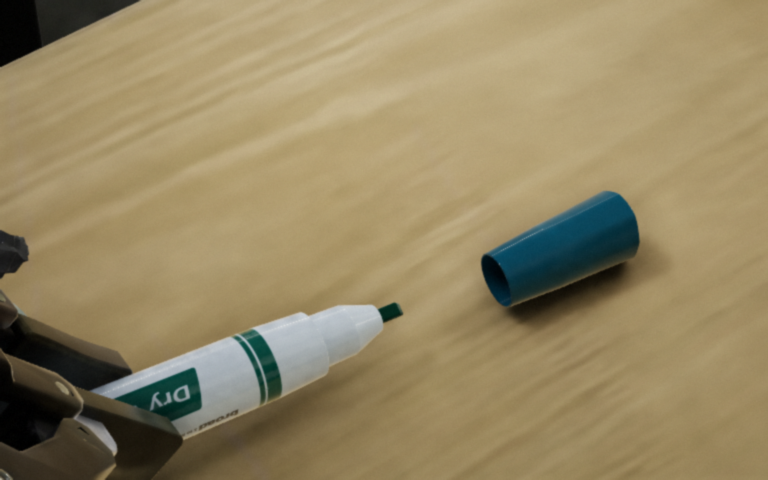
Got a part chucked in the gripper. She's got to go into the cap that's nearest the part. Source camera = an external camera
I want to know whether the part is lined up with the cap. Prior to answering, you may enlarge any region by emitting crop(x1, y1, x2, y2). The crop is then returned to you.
crop(290, 100, 570, 380)
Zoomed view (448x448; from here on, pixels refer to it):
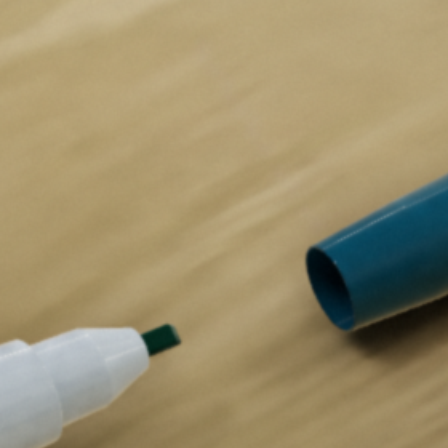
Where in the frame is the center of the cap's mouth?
(330, 288)
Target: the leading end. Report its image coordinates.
(181, 331)
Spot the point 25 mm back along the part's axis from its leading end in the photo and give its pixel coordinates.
(30, 393)
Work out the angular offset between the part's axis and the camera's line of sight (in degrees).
67.4°
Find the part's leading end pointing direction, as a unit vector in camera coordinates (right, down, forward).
[0.86, -0.34, 0.39]
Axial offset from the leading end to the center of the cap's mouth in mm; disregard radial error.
25 mm
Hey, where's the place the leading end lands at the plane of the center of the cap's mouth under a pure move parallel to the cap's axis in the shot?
(326, 264)
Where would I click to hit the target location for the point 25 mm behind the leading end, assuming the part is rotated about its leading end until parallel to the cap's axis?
(30, 400)
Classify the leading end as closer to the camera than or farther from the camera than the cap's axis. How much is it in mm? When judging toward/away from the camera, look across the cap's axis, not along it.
closer, 3 mm
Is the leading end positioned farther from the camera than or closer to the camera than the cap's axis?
closer
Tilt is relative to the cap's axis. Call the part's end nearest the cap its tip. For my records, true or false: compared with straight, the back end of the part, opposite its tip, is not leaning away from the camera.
True
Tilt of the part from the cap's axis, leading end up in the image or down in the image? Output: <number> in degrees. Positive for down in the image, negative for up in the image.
+2.2
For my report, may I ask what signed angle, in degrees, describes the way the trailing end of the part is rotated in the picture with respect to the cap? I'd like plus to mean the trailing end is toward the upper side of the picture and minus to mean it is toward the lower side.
+2.2°
